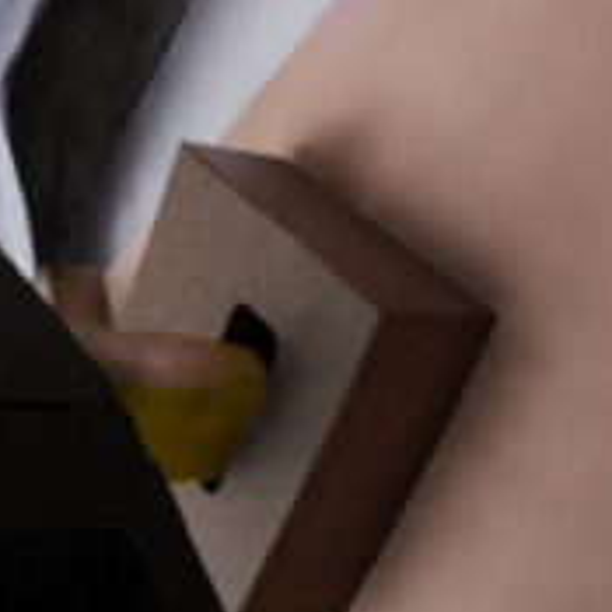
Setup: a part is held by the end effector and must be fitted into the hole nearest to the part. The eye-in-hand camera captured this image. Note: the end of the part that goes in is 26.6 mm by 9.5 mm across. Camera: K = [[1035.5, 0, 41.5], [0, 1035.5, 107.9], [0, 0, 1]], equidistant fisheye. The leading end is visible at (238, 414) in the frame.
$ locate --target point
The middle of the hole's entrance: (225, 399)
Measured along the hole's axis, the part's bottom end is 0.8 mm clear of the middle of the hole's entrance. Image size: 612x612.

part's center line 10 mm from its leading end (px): (183, 414)
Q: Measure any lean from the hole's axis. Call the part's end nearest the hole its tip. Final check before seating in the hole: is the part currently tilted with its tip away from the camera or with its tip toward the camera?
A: It is tilted with its tip 3° toward the camera.
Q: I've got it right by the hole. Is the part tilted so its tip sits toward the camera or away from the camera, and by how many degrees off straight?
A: Tip toward the camera, 3°
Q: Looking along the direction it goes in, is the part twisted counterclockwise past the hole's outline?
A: No.
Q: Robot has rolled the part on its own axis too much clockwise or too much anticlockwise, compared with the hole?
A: clockwise
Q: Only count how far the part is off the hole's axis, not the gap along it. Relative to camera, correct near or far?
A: Far
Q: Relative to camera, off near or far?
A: Near
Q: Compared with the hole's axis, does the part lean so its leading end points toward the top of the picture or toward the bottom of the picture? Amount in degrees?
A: 0 deg
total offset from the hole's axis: 5 mm
